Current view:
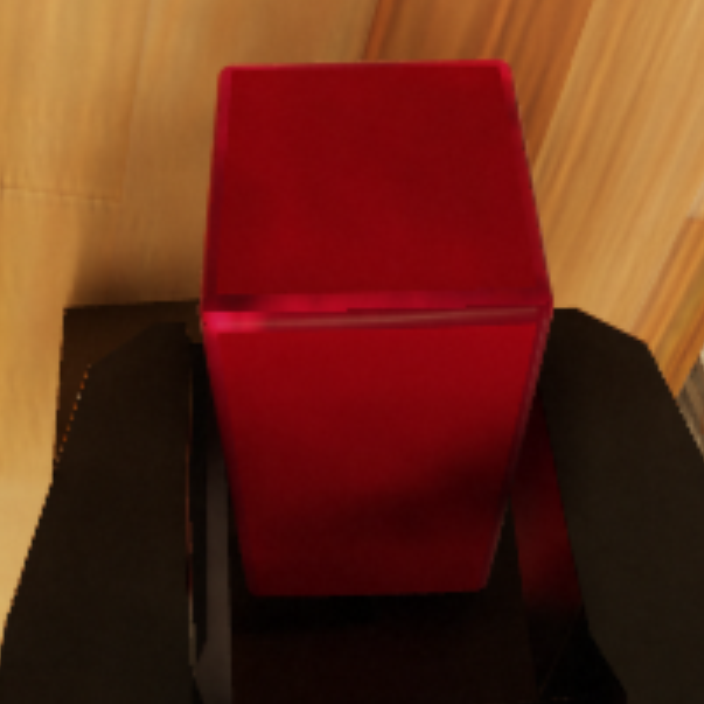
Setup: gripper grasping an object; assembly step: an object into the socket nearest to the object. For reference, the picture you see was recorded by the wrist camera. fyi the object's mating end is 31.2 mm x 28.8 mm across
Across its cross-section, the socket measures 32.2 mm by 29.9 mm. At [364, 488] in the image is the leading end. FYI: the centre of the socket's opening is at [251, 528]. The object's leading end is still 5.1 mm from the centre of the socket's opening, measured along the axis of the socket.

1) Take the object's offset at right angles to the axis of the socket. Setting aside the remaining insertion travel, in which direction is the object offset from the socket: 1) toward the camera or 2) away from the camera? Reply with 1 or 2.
2
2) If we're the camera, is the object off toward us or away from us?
away from us
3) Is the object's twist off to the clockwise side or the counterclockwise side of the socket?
clockwise
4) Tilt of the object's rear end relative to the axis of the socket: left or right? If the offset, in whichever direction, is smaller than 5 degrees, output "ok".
ok
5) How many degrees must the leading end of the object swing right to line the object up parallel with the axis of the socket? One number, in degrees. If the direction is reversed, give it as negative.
-1
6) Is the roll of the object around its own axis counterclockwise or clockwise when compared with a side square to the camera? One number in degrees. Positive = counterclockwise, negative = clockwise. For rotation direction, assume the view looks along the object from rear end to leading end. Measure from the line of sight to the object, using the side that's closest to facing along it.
3
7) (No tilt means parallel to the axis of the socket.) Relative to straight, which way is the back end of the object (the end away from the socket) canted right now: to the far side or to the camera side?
Camera side
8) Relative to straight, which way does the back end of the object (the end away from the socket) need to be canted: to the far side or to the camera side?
Far side
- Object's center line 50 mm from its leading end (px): [370, 246]
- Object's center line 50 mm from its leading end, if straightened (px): [371, 183]
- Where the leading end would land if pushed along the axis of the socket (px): [364, 511]
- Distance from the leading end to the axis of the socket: 15 mm
